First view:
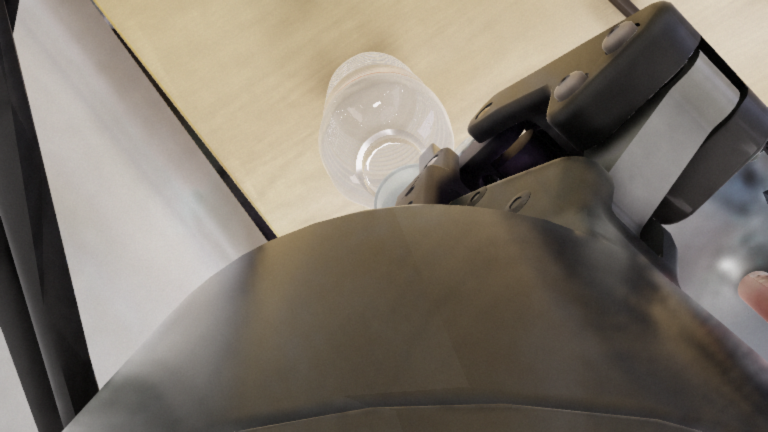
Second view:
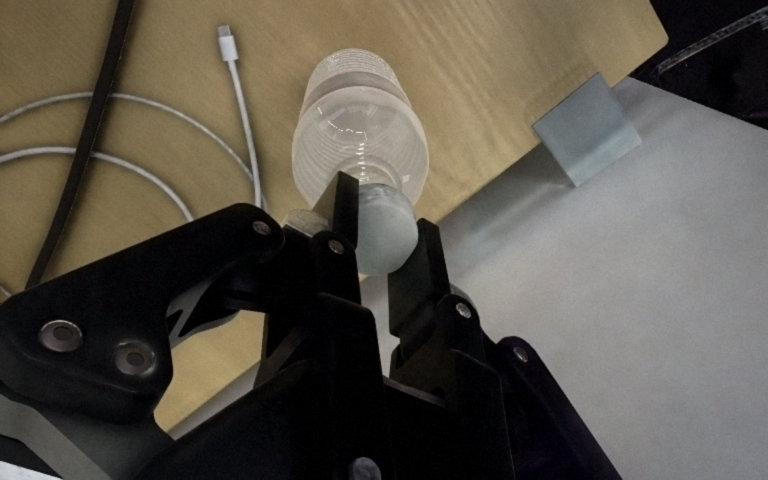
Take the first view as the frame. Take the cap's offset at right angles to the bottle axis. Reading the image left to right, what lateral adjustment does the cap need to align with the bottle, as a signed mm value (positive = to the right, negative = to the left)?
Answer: -3.5 mm
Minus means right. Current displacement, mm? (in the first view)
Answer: -3.5 mm
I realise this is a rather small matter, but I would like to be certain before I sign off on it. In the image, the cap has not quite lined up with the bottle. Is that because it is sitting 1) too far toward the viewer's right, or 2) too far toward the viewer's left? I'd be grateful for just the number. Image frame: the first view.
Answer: 1
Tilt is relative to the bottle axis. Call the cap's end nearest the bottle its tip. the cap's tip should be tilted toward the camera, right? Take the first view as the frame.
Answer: no
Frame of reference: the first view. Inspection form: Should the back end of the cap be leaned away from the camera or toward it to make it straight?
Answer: The back end should be leaned 3.3° toward the camera.
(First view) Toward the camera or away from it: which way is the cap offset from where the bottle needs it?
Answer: Away
